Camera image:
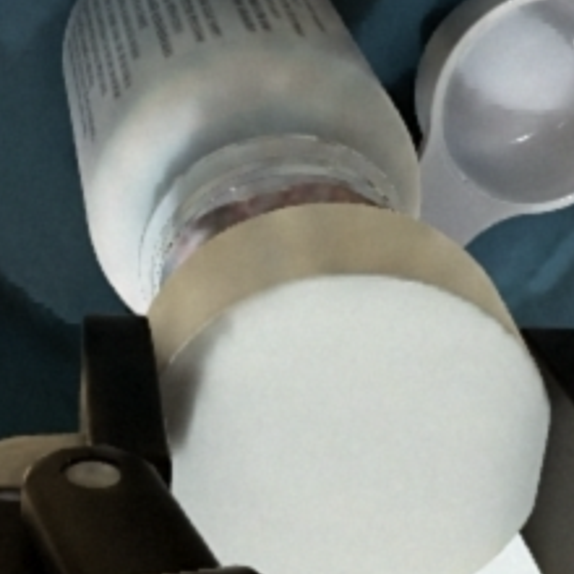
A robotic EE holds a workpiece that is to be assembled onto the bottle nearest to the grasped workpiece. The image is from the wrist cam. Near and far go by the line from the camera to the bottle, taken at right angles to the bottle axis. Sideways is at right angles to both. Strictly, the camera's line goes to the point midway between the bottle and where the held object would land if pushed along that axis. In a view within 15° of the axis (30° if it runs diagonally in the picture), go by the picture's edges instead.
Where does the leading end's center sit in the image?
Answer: x=321, y=373
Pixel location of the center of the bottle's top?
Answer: x=292, y=300
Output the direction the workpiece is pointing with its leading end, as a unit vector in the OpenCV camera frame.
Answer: [0.02, -0.38, 0.92]
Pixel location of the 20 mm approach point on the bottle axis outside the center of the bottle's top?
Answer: x=326, y=390
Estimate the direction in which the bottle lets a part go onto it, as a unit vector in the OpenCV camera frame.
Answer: [-0.06, -0.46, 0.89]
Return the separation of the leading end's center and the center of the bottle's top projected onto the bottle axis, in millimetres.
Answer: 28.0
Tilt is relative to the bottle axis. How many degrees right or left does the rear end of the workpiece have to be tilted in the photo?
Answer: 2° right.
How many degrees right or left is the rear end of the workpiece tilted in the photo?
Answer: 2° left.
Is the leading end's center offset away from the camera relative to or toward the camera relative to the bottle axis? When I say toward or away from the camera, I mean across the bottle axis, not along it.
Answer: toward
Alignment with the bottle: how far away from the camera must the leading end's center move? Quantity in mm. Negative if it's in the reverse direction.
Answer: 9.2
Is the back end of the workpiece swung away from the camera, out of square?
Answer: No
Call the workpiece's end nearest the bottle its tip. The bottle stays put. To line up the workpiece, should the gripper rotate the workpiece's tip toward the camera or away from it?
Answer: Rotate the tip 6° toward the camera.
